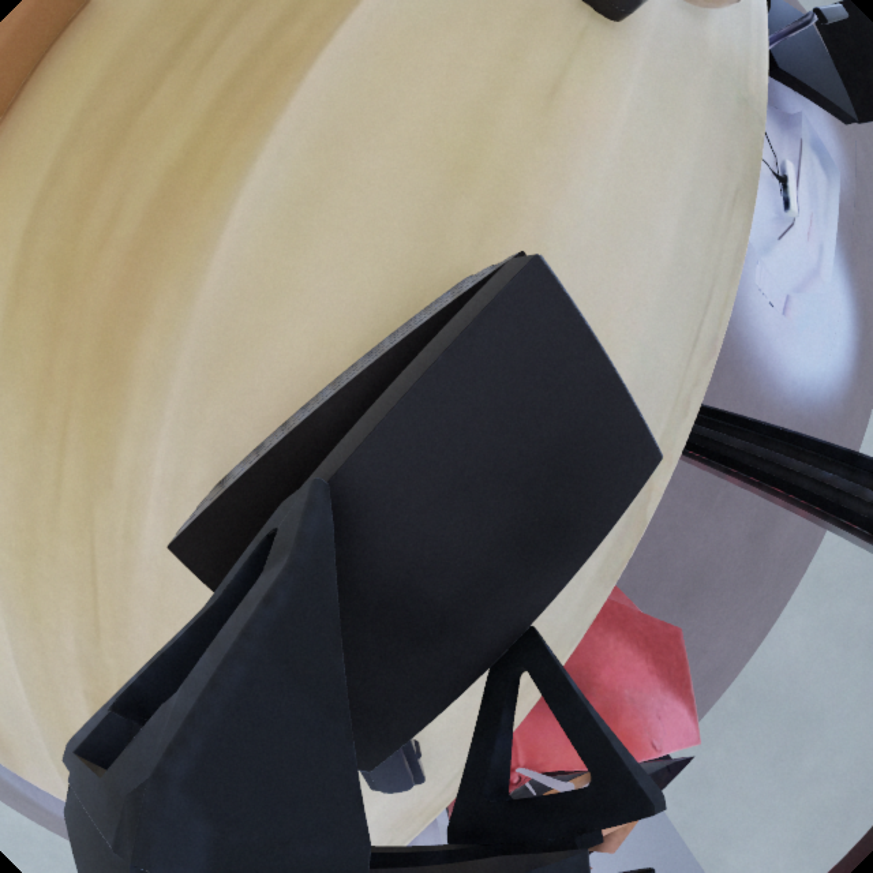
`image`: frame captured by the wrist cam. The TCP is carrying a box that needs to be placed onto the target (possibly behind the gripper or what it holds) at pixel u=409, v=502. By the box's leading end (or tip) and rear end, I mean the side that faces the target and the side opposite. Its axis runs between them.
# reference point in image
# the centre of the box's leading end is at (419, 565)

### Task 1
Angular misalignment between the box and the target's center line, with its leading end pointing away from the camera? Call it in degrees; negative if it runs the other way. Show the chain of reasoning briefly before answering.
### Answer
Leading end at (419, 565)
10 mm back along its center line: (431, 583)
If it were straight, that would be at (424, 583)
The difference has a component of 2.0 px farther from the camera
At about 2.84 px/mm, that's 2.0 / 2.84 = 0.7 mm
Its rear end leans asin(0.7 / 10) = 4° that way, so its leading end points closer to the camera
Answer: -4
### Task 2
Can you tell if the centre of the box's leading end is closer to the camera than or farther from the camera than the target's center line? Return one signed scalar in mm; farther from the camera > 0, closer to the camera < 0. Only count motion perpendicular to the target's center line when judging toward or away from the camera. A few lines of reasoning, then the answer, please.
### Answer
Leading end at (419, 565), target at (409, 502)
Gap along the axis ≈ 22.4 mm
Pushed straight on, it lands at (409, 532)
Its miss has a component of 28.7 px farther from the camera
Scale that way ≈ 2.6 px/mm
Offset = 28.7 / 2.6 = 11.0 mm
Answer: 11.0
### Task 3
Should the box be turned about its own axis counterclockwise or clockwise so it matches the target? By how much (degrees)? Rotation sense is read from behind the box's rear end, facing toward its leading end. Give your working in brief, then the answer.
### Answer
Across its leading end, its midline runs from (268, 719) to (587, 366)
Matched to the target, that would run from (243, 708) to (600, 390)
So it's rolled about 8° counterclockwise
Answer: 8° clockwise
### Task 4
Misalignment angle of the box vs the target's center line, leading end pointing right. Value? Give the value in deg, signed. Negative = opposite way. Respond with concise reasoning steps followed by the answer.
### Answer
Leading end at (419, 565)
10 mm back along its center line: (431, 583)
If it were straight, that would be at (424, 583)
The difference has a component of 6.8 px right
At about 3.55 px/mm, that's 6.8 / 3.55 = 1.9 mm
Its rear end leans asin(1.9 / 10) = 11° that way, so its leading end points left
Answer: -11
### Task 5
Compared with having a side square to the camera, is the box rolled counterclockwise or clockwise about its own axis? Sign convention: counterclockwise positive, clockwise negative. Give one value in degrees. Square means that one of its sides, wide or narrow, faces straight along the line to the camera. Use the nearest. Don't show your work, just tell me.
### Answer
17
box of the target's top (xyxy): [164, 248, 640, 683]
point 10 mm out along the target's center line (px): (413, 514)
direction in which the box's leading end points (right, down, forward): [-0.38, -0.25, 0.89]
